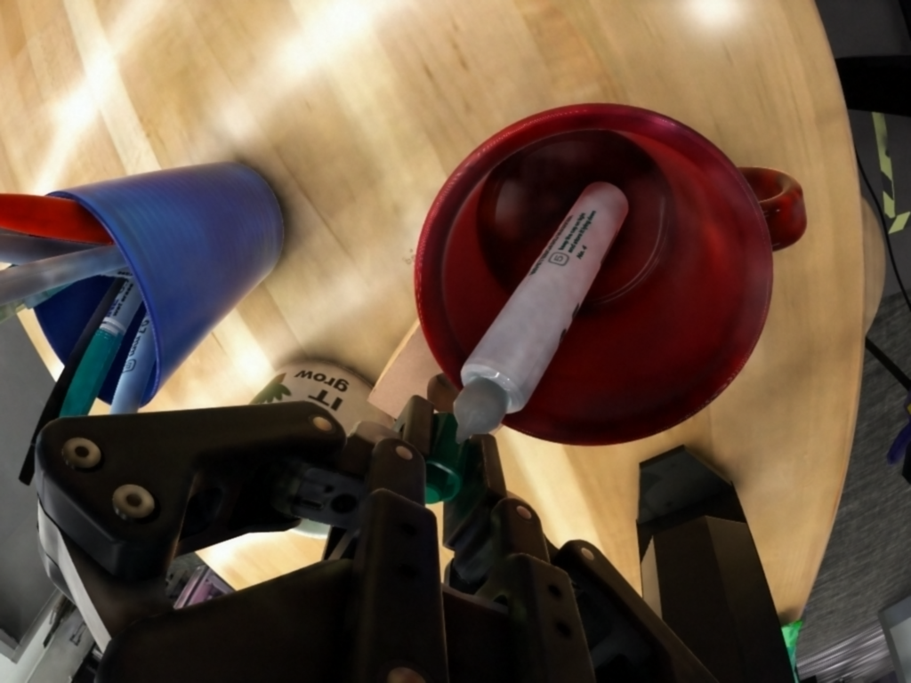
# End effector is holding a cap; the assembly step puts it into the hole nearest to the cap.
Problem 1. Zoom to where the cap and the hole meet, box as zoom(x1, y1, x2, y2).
zoom(300, 310, 540, 550)
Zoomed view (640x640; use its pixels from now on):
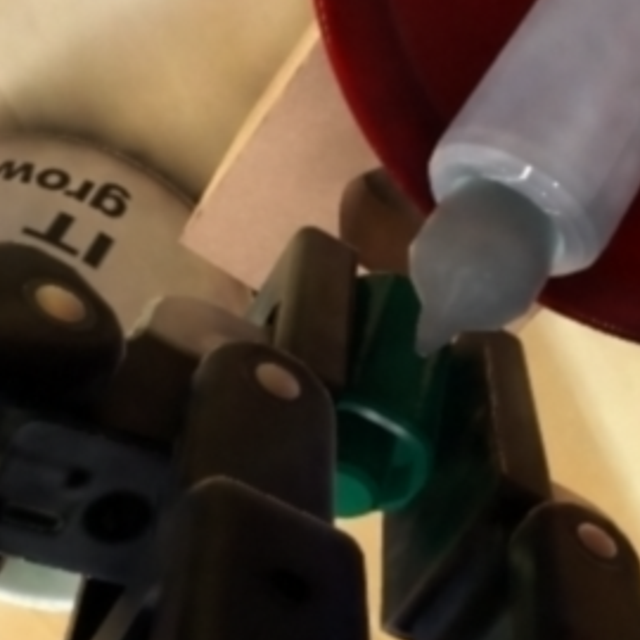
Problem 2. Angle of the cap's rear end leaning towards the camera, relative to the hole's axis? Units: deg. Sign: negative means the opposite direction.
-1.0
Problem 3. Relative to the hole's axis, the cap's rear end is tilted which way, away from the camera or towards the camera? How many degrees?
away, 1.0°
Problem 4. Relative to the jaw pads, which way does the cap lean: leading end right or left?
right
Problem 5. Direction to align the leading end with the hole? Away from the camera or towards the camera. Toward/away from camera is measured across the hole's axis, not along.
away
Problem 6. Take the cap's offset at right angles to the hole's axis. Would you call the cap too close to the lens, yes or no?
Yes
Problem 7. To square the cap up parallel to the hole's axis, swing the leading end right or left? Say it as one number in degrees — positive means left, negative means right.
0.6
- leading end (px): [389, 321]
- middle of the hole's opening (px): [414, 228]
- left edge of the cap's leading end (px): [325, 301]
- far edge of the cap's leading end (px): [376, 366]
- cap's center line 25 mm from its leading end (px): [341, 477]
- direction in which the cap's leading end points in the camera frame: [0.18, -0.49, 0.85]
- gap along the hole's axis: 0.0290 m
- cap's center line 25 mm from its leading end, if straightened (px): [344, 475]
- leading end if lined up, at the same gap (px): [374, 365]
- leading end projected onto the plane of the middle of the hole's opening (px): [428, 186]
